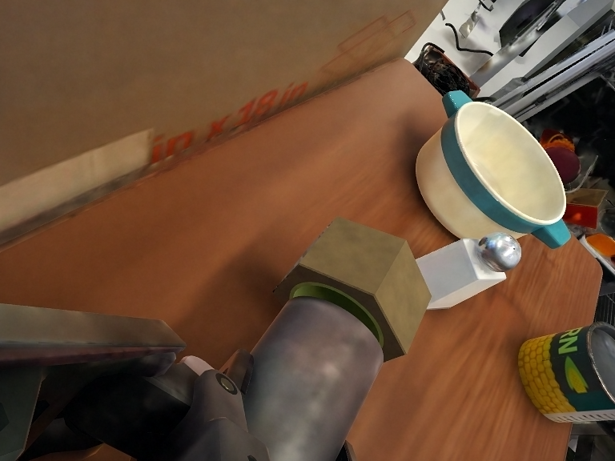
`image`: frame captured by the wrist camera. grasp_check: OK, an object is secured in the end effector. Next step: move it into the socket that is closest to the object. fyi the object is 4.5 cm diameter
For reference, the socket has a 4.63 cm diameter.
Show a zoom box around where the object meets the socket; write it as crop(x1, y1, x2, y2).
crop(160, 121, 500, 461)
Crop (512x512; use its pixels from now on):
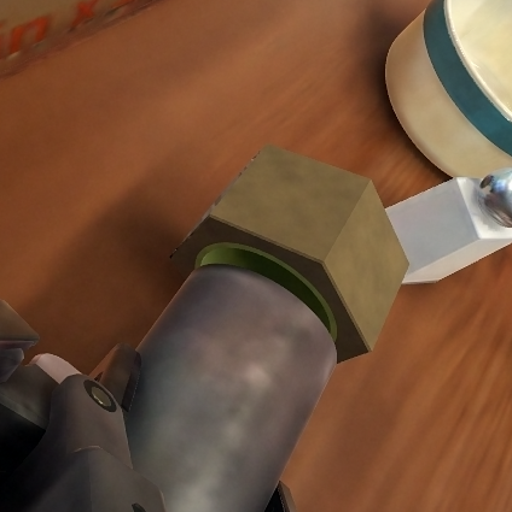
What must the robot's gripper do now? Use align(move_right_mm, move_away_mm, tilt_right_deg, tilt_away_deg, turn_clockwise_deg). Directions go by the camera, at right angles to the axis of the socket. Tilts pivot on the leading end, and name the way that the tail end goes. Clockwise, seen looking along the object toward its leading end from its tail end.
align(-2.4, 21.1, 0, 0, 0)
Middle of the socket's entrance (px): [261, 301]
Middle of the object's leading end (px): [258, 323]
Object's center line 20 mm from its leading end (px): [220, 386]
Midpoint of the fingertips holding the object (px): [175, 447]
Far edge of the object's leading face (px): [238, 354]
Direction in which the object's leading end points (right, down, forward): [0.51, -0.59, 0.62]
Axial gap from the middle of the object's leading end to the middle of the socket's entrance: 18 mm
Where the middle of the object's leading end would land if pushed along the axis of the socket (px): [288, 274]
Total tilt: 0°
